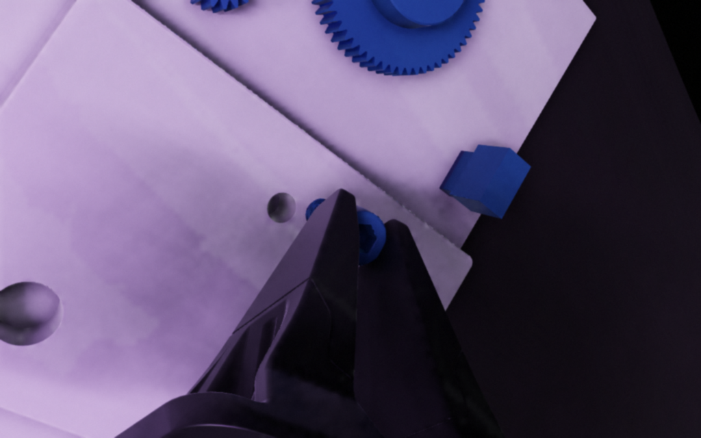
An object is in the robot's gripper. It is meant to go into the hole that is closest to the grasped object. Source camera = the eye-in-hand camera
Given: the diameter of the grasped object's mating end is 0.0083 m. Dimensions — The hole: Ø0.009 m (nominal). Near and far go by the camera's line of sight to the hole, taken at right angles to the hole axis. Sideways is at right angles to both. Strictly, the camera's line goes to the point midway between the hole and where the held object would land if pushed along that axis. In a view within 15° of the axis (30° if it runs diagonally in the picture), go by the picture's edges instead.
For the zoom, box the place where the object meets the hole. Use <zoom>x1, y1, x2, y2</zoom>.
<zoom>250, 140, 360, 250</zoom>
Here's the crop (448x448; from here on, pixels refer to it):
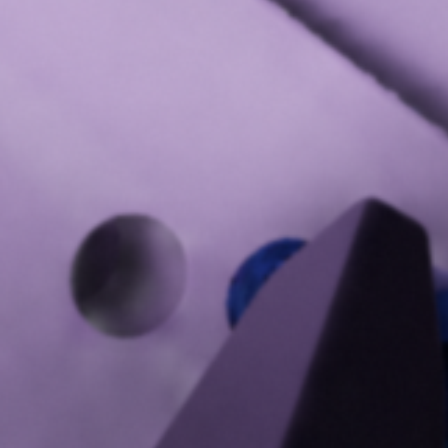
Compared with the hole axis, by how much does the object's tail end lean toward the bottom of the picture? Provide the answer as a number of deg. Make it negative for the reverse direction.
3
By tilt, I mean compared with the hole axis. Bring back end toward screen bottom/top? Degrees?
Toward screen top, 3°
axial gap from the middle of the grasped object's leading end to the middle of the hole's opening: 2.23 cm
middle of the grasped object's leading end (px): [283, 298]
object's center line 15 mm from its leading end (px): [366, 347]
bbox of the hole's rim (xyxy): [72, 215, 187, 336]
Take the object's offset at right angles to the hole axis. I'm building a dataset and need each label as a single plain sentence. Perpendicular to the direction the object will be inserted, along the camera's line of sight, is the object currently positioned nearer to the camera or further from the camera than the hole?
It is positioned further from the camera.
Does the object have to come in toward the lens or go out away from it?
in
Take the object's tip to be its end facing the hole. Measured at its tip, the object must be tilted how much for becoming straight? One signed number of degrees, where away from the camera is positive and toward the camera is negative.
-4°
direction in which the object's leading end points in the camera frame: [-0.38, -0.20, 0.90]
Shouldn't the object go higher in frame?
No
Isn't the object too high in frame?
Yes
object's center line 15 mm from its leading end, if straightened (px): [386, 339]
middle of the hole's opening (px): [131, 276]
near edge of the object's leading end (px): [229, 275]
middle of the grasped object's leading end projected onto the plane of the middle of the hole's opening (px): [157, 247]
